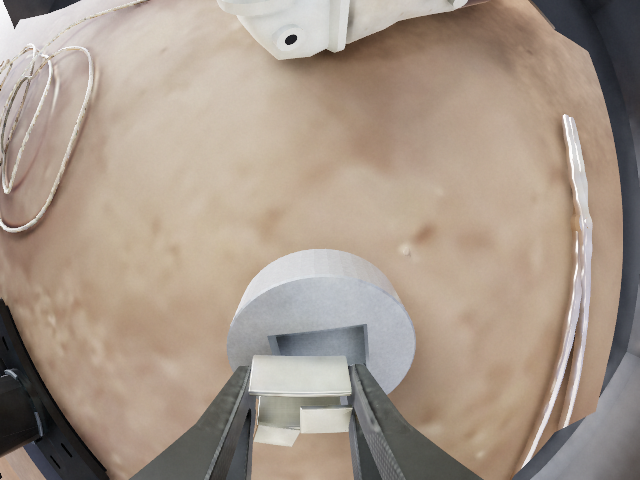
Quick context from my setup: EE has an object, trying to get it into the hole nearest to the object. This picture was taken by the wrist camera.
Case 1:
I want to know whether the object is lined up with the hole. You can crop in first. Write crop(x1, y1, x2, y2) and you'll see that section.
crop(180, 240, 420, 480)
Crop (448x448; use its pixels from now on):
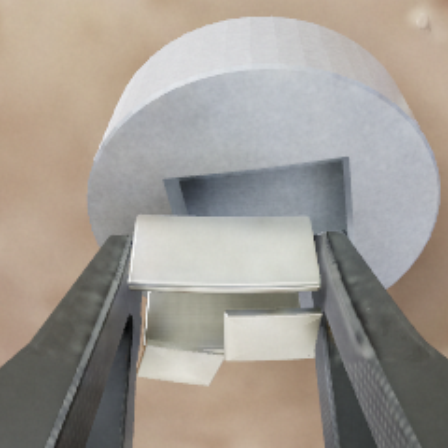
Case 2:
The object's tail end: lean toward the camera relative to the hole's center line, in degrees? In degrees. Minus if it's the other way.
-8
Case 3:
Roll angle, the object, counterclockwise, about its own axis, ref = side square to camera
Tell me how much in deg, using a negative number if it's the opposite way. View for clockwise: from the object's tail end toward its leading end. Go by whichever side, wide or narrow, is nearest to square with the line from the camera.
0
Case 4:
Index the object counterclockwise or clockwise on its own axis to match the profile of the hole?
counterclockwise
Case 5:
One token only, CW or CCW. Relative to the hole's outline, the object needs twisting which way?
CCW
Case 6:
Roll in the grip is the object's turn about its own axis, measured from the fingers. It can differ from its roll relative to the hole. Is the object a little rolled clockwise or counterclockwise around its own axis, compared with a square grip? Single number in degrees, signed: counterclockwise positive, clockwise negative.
0
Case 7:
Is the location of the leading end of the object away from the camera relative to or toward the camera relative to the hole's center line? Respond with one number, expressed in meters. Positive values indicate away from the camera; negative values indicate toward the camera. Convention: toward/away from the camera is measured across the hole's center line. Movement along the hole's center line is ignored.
0.000
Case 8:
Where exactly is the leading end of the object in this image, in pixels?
(223, 249)
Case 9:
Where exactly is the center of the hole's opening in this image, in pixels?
(265, 226)
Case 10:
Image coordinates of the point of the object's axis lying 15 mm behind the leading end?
(223, 311)
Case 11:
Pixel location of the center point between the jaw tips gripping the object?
(226, 254)
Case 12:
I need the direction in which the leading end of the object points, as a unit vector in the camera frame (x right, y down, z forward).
[-0.06, -0.45, 0.89]
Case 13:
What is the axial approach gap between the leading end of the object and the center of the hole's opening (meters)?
0.007 m
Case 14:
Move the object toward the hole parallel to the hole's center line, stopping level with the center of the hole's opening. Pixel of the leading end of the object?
(224, 225)
